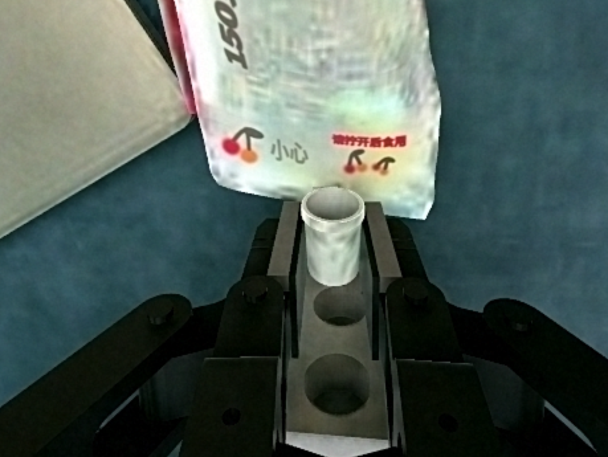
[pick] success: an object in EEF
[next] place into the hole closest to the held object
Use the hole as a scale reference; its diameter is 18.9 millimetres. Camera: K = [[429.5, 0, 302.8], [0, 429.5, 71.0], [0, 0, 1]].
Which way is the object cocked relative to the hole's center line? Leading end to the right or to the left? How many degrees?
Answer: Left, 1 deg
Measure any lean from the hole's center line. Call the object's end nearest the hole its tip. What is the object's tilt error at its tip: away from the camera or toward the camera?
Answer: The tip is off by 5° away from the camera.
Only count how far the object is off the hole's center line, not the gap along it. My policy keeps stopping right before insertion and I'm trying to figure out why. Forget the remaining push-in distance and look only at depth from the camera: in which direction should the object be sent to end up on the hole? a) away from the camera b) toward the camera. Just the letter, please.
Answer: b
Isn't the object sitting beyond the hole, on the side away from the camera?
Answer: Yes
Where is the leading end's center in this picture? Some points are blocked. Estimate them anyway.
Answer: (333, 269)
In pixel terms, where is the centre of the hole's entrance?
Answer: (337, 382)
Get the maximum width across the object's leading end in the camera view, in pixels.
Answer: 51 px
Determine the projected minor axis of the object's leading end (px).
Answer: 37 px
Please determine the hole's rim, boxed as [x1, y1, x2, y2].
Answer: [303, 353, 371, 415]
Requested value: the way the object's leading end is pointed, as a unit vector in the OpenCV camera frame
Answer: [0.03, 0.96, 0.28]
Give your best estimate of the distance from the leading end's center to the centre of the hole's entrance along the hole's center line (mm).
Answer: 28.7 mm
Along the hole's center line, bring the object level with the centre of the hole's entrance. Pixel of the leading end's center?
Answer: (335, 354)
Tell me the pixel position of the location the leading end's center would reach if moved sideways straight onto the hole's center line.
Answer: (334, 291)
